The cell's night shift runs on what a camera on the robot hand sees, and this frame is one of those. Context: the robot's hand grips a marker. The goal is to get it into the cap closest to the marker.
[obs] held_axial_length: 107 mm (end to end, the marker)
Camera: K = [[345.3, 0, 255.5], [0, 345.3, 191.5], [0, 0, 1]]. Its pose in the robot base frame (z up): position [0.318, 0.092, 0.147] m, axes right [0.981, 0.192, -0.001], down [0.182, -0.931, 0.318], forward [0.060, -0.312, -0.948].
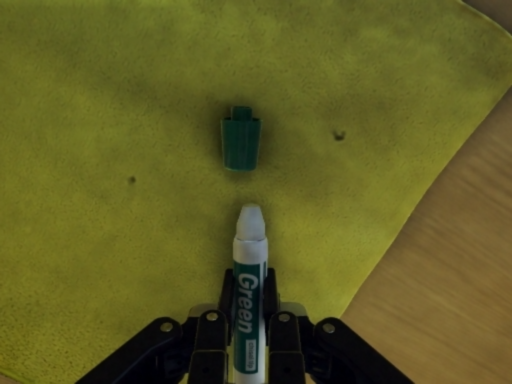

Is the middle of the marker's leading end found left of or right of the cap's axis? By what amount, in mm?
6.0 mm right

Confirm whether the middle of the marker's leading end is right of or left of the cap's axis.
Right

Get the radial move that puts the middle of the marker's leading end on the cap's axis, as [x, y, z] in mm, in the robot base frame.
[-5.9, -0.9, 0.3]

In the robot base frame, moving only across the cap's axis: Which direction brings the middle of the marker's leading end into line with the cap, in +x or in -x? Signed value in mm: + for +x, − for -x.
-5.9

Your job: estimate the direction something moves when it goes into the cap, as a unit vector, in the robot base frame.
[-0.15, 0.99, 0.01]

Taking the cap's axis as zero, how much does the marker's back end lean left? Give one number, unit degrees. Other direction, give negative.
-1

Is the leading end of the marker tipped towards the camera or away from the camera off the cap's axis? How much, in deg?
6° away

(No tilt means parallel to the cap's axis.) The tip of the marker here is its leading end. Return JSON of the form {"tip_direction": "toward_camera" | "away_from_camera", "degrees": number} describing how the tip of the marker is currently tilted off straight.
{"tip_direction": "away_from_camera", "degrees": 6}

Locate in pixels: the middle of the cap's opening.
[240, 167]

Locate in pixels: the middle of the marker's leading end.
[251, 205]

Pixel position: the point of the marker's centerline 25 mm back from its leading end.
[250, 252]

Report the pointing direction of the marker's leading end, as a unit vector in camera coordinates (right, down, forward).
[0.02, -0.98, -0.21]

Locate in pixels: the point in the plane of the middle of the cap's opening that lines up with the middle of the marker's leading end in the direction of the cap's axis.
[252, 167]

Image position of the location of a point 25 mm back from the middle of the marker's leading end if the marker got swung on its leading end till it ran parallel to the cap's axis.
[249, 249]

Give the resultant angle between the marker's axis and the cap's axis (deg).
7
